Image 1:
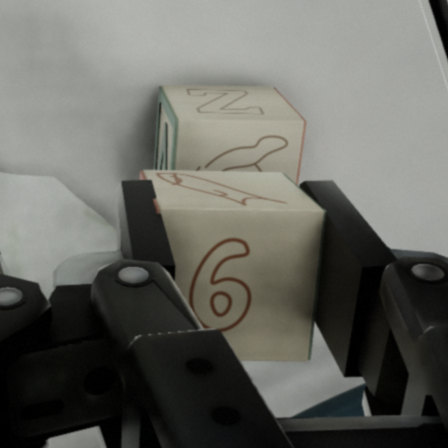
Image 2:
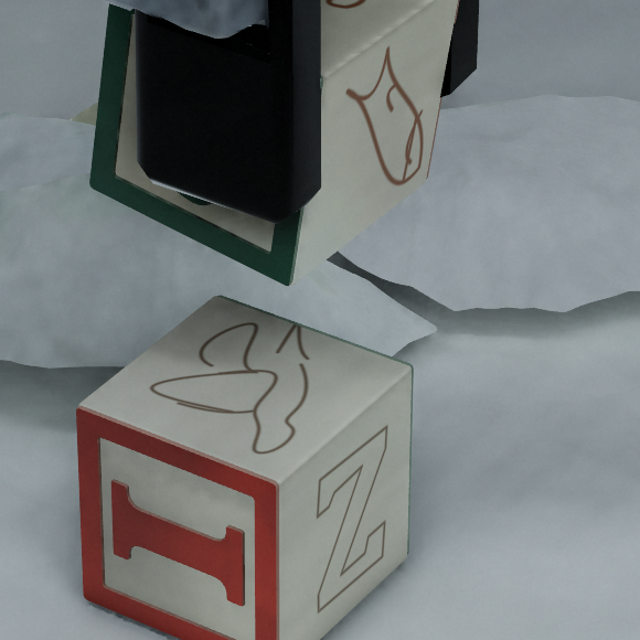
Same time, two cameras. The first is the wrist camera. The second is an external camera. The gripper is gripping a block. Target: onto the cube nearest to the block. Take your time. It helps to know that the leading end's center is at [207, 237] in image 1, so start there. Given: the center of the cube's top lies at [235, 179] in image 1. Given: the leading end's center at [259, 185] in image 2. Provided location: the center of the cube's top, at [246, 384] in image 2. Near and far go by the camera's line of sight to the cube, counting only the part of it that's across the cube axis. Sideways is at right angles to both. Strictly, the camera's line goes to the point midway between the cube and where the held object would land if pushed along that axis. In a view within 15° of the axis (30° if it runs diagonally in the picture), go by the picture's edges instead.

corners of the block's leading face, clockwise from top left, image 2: [87, 187], [231, 87], [428, 182], [290, 289]
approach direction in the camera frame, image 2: [0.00, 0.82, 0.57]
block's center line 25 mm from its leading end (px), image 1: [230, 278]
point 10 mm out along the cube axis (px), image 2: [245, 315]
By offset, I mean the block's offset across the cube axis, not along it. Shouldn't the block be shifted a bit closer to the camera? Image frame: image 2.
Yes
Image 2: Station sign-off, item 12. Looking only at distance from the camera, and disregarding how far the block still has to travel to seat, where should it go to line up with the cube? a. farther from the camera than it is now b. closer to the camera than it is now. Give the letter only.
b
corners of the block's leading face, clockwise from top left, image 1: [140, 169], [283, 171], [271, 302], [133, 300]
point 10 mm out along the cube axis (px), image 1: [244, 196]
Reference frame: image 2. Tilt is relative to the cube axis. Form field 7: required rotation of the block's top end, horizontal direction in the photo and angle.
Left, 7°
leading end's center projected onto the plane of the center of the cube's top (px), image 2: [260, 333]
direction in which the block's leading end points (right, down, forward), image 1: [-0.03, -0.27, 0.96]
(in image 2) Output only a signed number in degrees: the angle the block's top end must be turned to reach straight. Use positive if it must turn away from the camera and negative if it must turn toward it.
4
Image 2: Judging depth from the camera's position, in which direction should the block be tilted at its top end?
Away from the camera's position
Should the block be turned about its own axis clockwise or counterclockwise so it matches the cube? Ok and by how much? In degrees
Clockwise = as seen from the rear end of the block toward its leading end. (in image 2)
0°
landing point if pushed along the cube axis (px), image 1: [190, 198]
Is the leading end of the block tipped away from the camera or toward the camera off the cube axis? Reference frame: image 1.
away
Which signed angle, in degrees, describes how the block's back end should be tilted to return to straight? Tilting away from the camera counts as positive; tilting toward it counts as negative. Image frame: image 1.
+7°
